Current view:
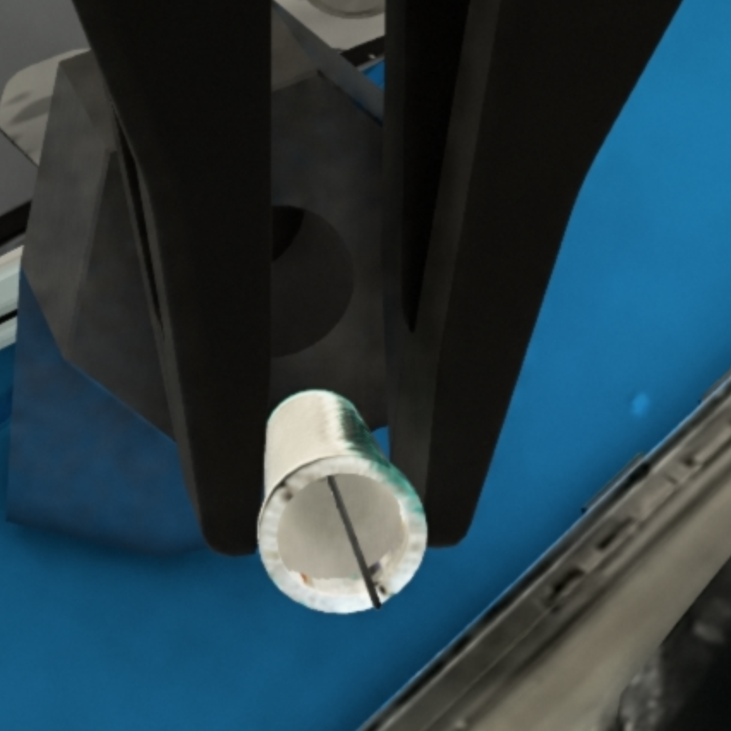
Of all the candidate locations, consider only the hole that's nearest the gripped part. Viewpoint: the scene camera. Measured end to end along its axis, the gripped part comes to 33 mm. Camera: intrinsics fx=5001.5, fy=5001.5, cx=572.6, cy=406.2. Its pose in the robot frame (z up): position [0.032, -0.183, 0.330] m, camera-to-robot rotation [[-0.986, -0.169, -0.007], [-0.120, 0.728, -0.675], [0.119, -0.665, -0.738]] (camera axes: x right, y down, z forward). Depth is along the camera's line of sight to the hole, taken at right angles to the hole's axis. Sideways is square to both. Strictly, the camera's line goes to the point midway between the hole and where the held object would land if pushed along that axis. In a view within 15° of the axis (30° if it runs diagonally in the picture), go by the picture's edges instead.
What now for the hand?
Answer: Swing the gripped part's back end 4° right and 3° farther from the camera, pivoting on its leading end. Move the gripped part 3 mm right and 5 mm closer to the camera. Then slide it straight in.
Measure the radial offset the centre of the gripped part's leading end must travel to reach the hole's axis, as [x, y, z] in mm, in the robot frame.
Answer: [0.5, -2.9, 5.3]
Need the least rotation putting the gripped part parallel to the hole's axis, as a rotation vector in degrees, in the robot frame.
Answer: [0, -3, 5]
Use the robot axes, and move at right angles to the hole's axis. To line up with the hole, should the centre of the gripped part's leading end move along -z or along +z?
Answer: +z
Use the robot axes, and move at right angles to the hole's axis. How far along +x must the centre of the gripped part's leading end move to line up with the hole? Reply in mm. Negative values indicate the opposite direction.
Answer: 0
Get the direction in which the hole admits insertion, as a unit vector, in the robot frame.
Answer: [0.29, -0.83, -0.48]
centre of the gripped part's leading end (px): x=314, y=435
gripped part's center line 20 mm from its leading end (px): x=342, y=528
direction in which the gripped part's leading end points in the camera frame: [-0.15, -0.32, 0.93]
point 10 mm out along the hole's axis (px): x=299, y=324
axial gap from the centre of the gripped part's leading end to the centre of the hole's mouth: 18 mm
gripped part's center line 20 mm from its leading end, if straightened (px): x=369, y=531
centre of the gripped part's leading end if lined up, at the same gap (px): x=319, y=357
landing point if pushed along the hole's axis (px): x=269, y=357
